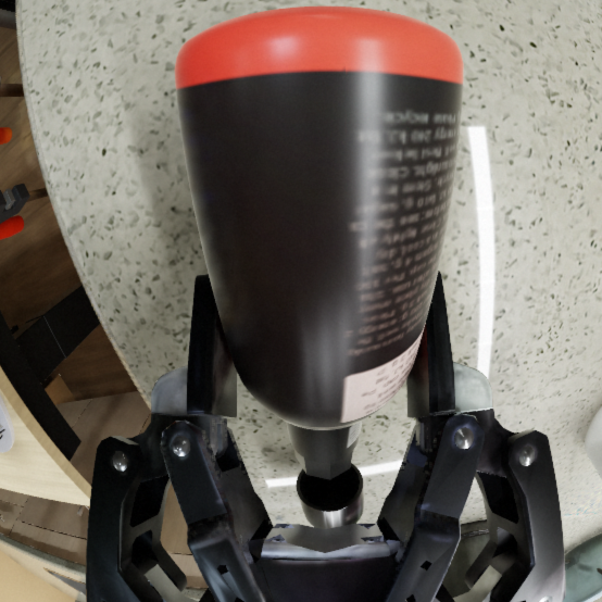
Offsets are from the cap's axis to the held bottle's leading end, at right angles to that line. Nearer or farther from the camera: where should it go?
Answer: nearer
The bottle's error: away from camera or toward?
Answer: Away from the camera.
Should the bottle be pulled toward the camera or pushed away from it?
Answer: pulled
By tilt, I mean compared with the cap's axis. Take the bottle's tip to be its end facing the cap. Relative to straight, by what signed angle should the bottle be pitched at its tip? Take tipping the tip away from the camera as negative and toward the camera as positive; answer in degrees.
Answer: +17°
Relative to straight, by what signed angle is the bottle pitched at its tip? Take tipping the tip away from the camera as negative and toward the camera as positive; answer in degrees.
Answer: -17°
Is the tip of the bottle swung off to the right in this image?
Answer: No.
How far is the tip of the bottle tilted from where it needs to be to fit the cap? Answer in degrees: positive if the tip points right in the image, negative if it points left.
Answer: -3°
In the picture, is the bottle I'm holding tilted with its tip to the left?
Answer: Yes
